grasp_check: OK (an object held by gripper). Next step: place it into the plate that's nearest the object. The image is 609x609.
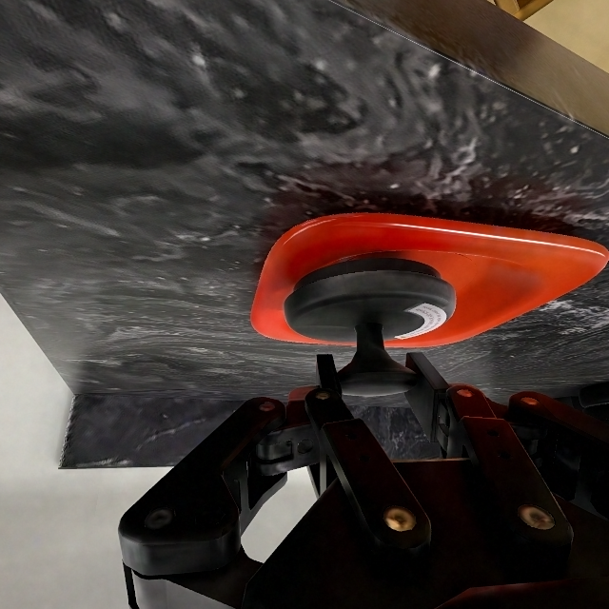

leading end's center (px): [365, 290]
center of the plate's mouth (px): [398, 310]
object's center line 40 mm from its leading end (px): [373, 378]
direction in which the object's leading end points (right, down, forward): [-0.02, -0.94, 0.34]
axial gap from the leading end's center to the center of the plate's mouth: 2 mm
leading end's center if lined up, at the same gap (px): [398, 313]
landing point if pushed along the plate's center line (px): [365, 287]
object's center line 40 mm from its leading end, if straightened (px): [372, 378]
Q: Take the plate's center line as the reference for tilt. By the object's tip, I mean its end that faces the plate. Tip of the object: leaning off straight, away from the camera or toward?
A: Toward
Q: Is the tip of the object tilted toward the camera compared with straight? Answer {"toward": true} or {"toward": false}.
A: {"toward": true}
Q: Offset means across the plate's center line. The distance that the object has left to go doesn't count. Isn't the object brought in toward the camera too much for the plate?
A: Yes
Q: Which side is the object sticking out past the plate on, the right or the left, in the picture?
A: left
